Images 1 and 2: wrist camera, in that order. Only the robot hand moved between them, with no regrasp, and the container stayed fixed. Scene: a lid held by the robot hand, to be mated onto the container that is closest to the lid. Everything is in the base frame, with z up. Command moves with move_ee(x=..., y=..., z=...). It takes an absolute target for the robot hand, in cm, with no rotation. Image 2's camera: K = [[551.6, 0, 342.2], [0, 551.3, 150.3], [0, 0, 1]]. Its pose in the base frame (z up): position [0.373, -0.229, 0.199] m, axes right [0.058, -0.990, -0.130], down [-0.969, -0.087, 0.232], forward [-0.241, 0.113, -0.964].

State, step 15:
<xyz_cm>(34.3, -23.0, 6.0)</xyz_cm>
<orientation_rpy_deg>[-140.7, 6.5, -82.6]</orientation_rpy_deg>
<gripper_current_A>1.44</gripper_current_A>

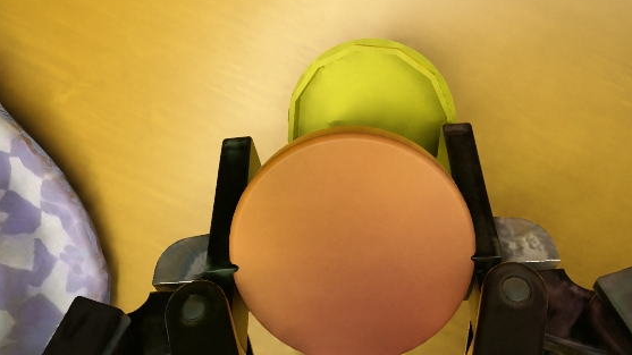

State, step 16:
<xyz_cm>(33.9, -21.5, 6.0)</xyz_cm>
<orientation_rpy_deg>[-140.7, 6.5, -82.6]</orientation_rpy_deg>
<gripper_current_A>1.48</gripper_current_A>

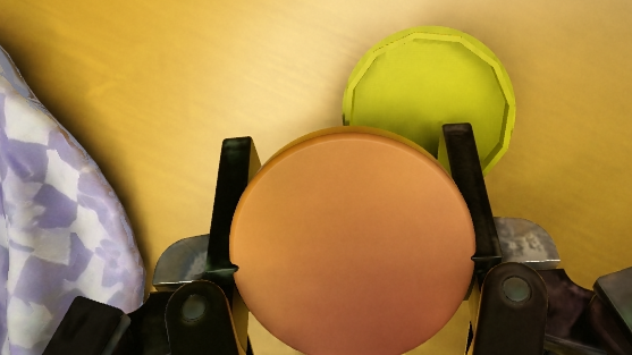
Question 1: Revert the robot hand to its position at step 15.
move_ee(x=34.3, y=-23.0, z=6.0)
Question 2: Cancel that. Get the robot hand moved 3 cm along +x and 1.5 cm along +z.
move_ee(x=36.9, y=-21.5, z=7.5)
